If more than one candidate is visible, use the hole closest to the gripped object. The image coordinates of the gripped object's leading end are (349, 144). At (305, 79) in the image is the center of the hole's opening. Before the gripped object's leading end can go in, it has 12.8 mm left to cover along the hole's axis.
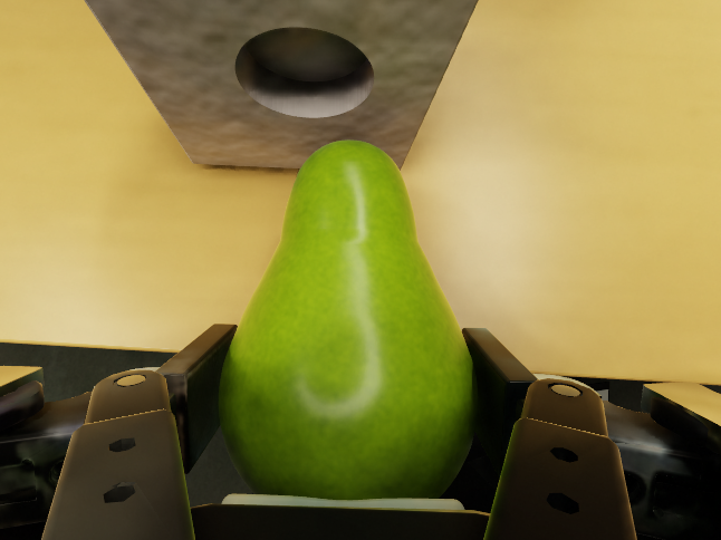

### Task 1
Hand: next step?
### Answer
Tilt the gripped object's rear end 10.4 degrees toward the camera, pivoting on its leading end. Move the gripped object 1.24 cm left and 0.94 cm toward the camera. Then slide it straight in.

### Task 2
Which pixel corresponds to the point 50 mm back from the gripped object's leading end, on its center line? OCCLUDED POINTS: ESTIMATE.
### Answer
(349, 325)

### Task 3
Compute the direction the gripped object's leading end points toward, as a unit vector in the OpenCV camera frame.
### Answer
[0.00, -1.00, 0.03]

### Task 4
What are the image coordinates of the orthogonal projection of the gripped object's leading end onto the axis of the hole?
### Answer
(303, 124)

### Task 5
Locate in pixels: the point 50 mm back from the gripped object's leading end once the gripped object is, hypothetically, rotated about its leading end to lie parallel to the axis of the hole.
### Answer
(347, 326)

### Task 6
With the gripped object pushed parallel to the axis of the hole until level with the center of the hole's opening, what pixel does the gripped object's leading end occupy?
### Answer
(350, 103)
